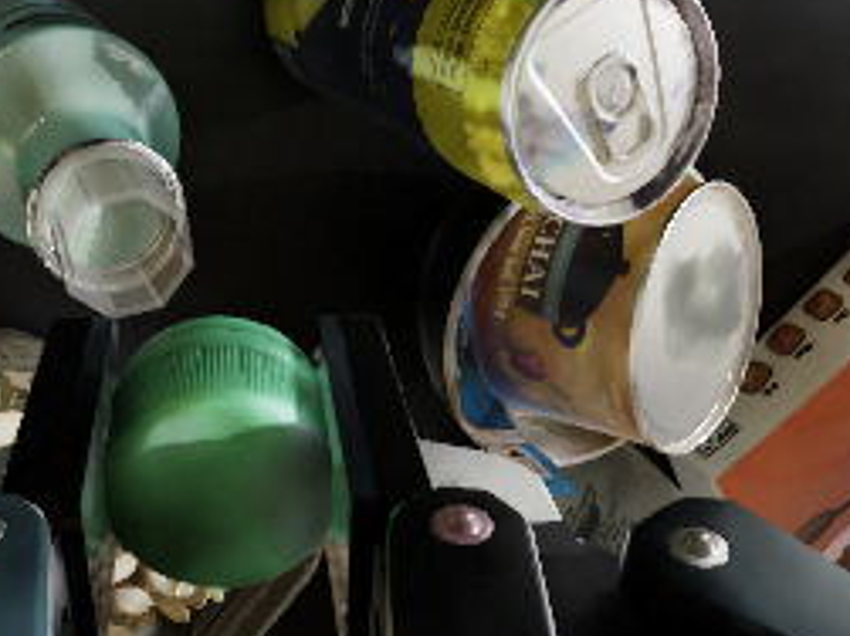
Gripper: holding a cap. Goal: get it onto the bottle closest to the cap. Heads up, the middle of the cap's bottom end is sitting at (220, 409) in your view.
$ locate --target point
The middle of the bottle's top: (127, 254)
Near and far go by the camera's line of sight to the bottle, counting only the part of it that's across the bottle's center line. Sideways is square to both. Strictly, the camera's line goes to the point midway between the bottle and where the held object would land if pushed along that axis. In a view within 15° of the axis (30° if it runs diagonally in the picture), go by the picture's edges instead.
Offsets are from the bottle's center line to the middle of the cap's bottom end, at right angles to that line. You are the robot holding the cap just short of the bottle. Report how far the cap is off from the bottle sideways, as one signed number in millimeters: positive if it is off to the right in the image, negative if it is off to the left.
+0.8 mm
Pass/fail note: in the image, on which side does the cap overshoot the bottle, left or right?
Right
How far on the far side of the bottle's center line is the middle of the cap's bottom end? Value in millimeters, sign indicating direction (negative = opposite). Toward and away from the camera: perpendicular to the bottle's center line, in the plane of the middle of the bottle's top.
7.7
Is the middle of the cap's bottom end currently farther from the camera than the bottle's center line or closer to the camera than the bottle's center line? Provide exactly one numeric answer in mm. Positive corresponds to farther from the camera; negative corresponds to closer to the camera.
7.7
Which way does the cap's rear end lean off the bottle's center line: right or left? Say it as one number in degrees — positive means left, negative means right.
15
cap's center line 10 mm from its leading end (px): (219, 455)
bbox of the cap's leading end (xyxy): [116, 315, 324, 492]
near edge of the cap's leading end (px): (175, 323)
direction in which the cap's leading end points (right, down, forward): [-0.05, -0.34, 0.94]
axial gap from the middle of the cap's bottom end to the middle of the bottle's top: 35.9 mm
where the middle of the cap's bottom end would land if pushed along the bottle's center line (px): (154, 293)
